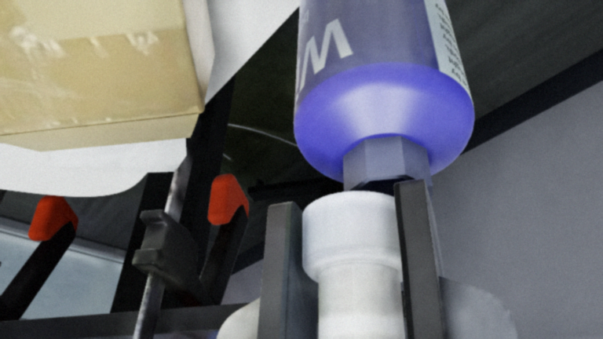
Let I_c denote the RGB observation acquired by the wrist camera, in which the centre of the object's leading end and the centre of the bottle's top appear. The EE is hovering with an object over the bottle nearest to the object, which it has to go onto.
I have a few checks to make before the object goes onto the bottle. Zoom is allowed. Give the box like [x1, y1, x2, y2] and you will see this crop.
[240, 109, 470, 339]
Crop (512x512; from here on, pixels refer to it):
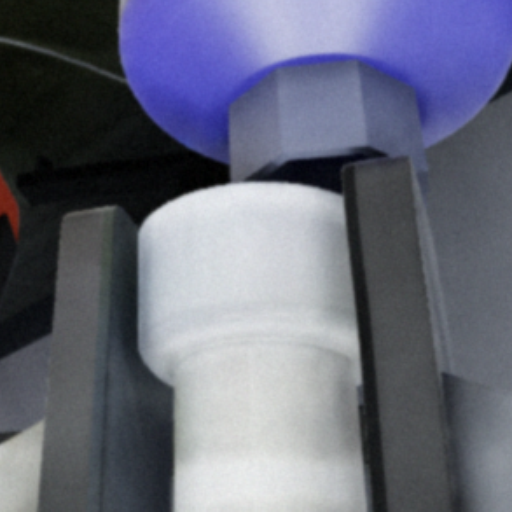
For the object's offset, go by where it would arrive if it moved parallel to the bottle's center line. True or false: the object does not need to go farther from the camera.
True
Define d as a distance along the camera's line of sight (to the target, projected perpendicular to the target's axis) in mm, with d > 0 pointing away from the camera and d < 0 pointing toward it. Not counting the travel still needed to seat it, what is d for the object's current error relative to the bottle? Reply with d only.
4.3
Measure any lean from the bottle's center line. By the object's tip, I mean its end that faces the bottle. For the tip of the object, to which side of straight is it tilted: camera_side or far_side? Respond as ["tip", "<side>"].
["tip", "camera_side"]
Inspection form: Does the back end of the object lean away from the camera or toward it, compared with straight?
The back end leans 2.0° away from the camera.
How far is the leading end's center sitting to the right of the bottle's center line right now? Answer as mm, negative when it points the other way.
-8.5
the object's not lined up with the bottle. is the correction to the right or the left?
to the right
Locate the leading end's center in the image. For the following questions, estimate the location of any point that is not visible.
(258, 240)
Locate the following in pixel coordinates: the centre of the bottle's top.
(329, 201)
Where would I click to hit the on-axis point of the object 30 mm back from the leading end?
(269, 503)
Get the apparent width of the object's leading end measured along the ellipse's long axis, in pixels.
245 px
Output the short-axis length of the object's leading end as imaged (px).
110 px
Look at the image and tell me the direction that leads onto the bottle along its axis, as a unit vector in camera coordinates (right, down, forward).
[0.03, -0.82, 0.57]
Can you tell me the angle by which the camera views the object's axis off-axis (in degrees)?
63.4 degrees
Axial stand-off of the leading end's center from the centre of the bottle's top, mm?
2.3 mm
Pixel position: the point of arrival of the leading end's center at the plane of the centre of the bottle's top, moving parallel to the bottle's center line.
(257, 223)
